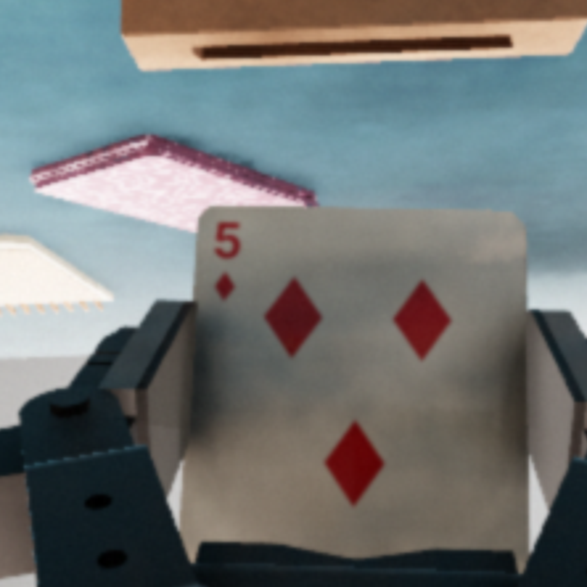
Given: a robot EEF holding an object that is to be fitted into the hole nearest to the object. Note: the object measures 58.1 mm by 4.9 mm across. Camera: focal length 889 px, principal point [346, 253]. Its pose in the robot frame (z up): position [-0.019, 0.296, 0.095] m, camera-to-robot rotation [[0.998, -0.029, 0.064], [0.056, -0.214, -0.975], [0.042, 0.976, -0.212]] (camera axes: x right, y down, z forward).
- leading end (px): [363, 209]
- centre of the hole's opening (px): [354, 47]
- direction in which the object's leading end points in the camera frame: [0.03, -0.98, 0.20]
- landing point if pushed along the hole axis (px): [355, 51]
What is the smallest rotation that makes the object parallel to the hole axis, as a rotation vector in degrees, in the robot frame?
[-1, 4, 0]
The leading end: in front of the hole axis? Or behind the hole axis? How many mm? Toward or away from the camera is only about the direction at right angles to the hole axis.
behind, 2 mm
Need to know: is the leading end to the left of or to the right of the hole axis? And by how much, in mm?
0 mm
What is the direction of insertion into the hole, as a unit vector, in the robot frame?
[0.00, 0.00, -1.00]
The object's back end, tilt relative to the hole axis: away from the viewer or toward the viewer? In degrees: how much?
away, 0.5°
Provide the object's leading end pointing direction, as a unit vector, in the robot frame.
[0.07, 0.01, -1.00]
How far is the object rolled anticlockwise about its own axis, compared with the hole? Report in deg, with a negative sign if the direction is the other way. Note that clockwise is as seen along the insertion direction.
1.0
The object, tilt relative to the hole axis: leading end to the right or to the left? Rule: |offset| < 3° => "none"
right
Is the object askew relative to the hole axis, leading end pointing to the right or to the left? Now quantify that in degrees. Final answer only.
right, 3.9°
